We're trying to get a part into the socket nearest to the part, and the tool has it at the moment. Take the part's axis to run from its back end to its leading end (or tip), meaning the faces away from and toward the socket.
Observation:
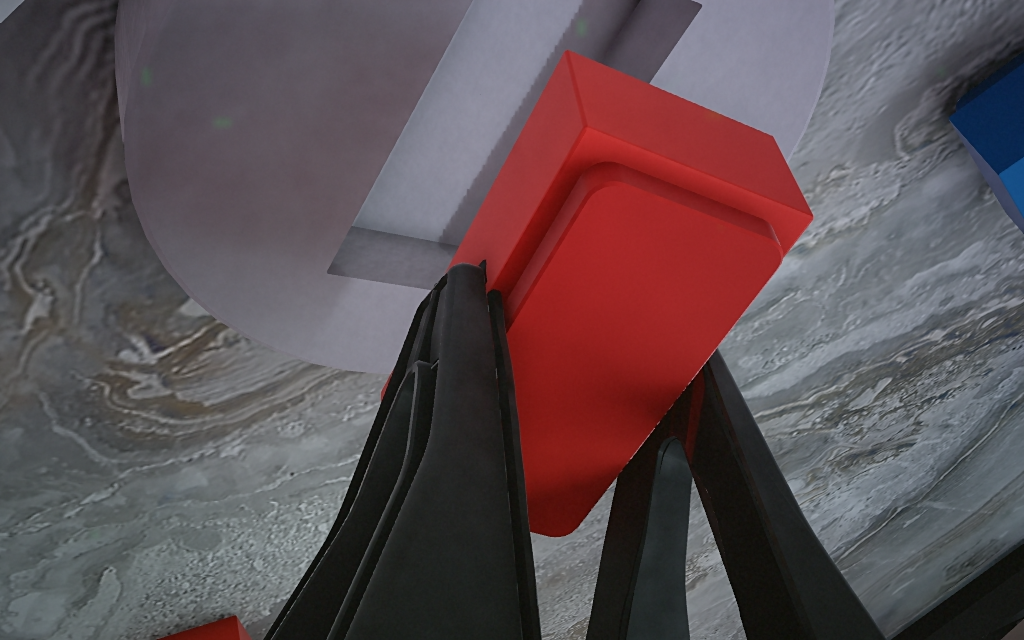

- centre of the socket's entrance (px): (504, 146)
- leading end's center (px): (561, 274)
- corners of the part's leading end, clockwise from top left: (565, 47), (774, 136), (558, 442), (380, 392)
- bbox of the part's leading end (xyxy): [380, 47, 774, 442]
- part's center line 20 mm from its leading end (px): (577, 366)
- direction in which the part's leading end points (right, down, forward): [-0.07, -0.64, 0.76]

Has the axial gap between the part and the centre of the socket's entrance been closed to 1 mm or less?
no
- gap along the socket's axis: 31.4 mm
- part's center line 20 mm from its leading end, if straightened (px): (608, 379)
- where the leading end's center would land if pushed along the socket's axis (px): (500, 140)

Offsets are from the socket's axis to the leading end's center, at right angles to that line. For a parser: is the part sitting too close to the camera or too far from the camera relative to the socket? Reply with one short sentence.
It is too close to the camera.

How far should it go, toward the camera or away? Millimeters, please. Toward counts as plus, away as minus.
-1.7 mm

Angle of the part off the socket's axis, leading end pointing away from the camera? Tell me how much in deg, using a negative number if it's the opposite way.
14

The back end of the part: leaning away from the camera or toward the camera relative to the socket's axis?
toward

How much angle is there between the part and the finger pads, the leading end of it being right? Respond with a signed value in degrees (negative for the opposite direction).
2

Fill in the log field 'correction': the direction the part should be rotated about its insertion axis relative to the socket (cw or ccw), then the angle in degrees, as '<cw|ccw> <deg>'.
cw 2

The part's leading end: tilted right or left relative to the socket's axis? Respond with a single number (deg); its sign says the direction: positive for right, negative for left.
9

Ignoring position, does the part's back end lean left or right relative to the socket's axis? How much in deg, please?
left, 9°

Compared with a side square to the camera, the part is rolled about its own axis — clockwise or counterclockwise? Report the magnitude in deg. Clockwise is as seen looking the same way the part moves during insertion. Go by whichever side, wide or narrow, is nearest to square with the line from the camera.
clockwise, 35°
